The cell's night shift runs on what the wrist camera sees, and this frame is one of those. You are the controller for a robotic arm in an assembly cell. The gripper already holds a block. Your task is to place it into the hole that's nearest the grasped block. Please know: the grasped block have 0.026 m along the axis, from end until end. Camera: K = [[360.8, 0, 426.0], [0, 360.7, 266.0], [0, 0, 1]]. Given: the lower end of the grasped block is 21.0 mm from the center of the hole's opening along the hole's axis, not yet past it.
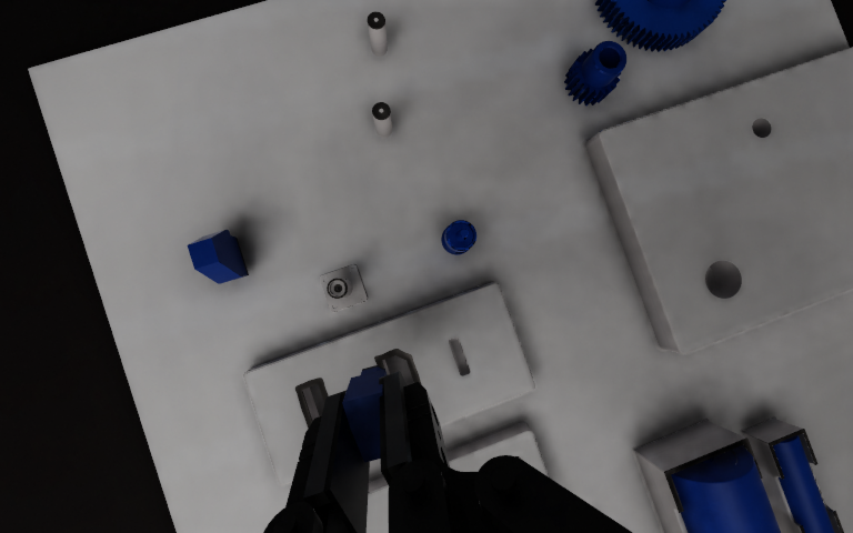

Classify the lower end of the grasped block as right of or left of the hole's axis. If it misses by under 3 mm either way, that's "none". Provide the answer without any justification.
Left
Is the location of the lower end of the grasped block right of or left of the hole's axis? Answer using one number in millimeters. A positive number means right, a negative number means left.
-7.6
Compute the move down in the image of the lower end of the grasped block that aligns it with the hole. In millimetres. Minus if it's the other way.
2.0
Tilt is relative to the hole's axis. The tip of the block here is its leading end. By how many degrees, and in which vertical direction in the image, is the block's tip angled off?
12° up
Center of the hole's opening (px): (399,377)
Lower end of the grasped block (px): (378,386)
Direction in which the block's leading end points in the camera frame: [-0.05, -0.15, 0.99]
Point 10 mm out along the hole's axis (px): (399,383)
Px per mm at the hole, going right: 2.3
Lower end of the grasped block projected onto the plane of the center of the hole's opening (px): (382,372)
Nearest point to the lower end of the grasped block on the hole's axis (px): (398,391)
